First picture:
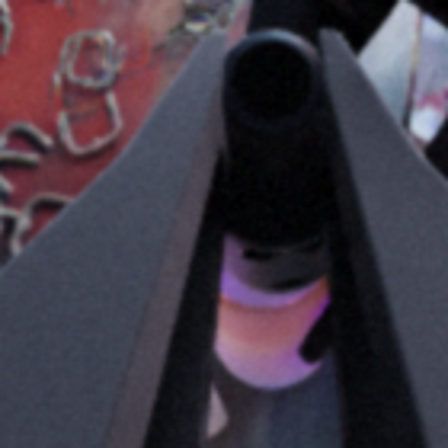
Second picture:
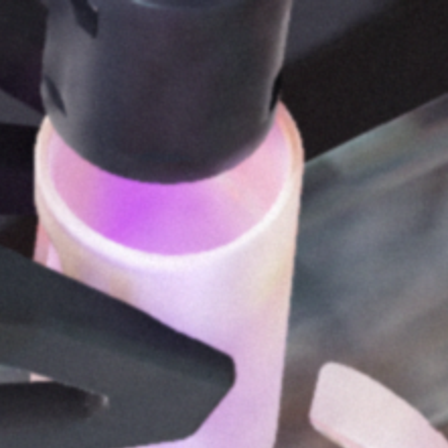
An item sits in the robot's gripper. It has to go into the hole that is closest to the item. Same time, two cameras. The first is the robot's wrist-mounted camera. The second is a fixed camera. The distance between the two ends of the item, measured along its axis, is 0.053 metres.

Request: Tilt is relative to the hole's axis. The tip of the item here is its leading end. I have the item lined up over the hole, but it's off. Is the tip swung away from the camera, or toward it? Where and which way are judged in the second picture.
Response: Toward the camera.

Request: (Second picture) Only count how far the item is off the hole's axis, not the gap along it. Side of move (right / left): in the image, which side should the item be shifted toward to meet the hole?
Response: Right

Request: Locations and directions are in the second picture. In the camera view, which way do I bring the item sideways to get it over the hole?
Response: To the right

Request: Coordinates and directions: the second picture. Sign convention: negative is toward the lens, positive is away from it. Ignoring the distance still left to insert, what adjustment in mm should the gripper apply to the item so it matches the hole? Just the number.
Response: -2.1

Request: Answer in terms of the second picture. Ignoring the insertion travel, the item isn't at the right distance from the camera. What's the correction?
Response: Bring it closer to the camera.

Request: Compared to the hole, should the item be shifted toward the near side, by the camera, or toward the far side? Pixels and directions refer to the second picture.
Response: Toward the near side, 2.1 mm.

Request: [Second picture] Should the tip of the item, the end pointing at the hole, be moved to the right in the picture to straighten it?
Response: Yes

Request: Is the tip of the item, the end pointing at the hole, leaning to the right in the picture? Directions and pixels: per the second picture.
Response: No
